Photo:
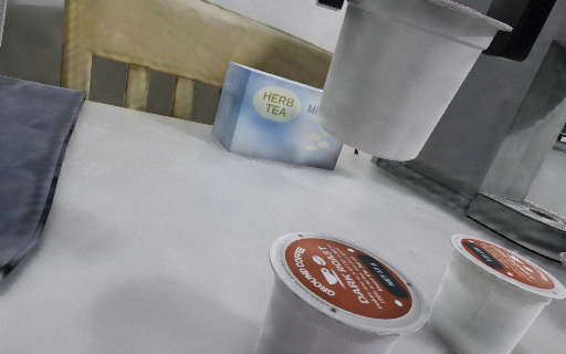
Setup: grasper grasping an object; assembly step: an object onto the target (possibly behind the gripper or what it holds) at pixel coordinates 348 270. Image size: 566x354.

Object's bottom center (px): x=365, y=135
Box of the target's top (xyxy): [281, 234, 417, 320]
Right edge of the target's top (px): x=418, y=300
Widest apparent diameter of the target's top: 148 px
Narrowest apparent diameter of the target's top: 63 px
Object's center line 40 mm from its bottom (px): x=417, y=16
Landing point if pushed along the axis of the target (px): x=328, y=230
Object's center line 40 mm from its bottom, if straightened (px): x=410, y=16
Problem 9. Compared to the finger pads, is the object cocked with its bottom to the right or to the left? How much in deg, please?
Left, 2°
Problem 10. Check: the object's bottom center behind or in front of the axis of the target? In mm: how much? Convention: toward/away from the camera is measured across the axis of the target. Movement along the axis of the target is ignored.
Behind, 24.5 mm
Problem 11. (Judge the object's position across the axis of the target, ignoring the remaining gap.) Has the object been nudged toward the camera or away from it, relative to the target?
Away from it
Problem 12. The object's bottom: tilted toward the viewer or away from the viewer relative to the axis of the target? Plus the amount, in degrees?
Away, 10°
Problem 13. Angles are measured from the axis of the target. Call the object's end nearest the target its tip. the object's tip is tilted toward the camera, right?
no
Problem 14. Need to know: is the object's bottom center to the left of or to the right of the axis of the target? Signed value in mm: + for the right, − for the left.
-11.1
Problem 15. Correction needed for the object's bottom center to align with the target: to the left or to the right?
Right
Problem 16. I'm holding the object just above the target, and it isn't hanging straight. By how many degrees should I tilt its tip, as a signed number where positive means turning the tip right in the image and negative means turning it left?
3°
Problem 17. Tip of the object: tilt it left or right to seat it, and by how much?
Right by 3°
